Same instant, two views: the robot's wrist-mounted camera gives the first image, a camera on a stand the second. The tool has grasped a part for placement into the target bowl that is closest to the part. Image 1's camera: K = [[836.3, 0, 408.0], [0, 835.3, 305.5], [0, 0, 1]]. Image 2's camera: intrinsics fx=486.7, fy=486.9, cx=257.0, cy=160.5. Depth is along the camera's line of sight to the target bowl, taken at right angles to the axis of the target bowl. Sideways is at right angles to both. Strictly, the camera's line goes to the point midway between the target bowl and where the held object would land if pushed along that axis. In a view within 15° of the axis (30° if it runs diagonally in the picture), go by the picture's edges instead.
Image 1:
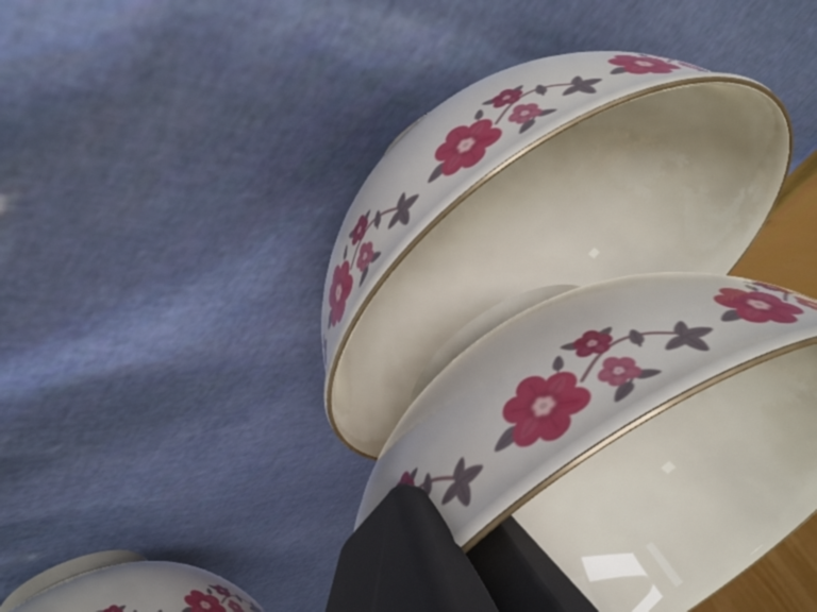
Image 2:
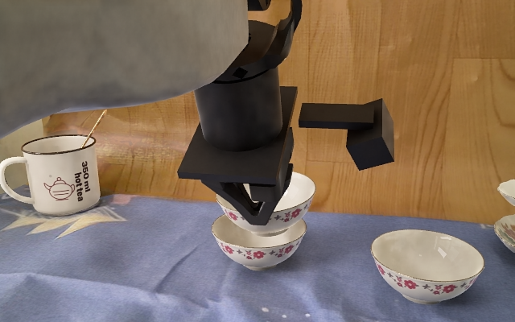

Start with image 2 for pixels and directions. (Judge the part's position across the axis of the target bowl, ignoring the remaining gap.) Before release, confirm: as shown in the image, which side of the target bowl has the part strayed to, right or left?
Right
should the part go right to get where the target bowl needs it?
no
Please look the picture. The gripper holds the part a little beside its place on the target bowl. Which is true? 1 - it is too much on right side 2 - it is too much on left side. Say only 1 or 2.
1
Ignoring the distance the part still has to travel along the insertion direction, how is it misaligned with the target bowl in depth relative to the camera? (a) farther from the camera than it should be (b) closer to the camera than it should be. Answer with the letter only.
b
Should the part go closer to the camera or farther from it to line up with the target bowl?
Farther
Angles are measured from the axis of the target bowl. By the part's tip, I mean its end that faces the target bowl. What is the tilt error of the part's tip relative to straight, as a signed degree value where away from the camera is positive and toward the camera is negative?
+4°
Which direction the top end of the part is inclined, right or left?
It is inclined to the left.
